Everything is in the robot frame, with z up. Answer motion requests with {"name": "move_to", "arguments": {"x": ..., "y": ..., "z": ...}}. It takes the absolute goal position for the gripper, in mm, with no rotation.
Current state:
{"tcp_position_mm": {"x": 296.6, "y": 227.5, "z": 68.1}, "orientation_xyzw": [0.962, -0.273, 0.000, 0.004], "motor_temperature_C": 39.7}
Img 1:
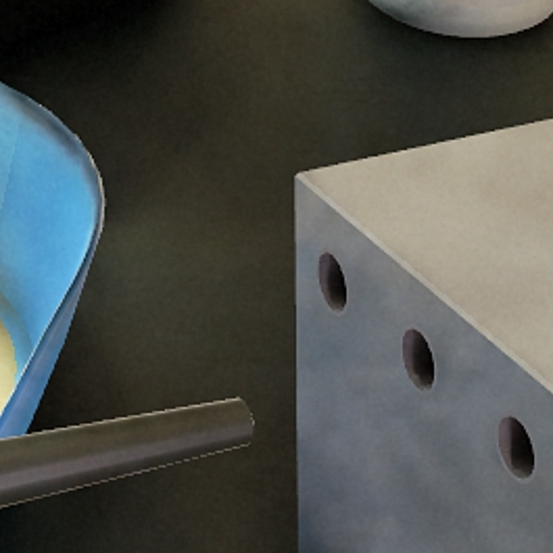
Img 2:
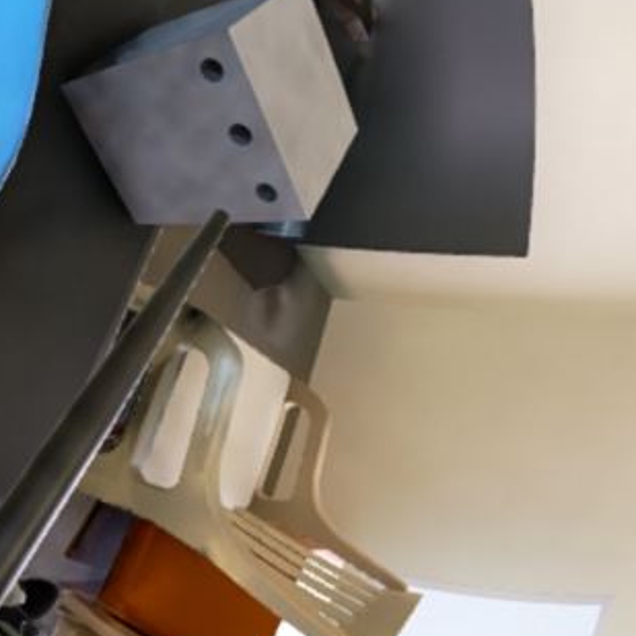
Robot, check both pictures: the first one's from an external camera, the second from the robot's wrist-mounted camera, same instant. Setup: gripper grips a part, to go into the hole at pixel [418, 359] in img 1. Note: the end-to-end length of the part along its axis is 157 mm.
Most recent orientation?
[0.962, -0.273, 0.000, 0.004]
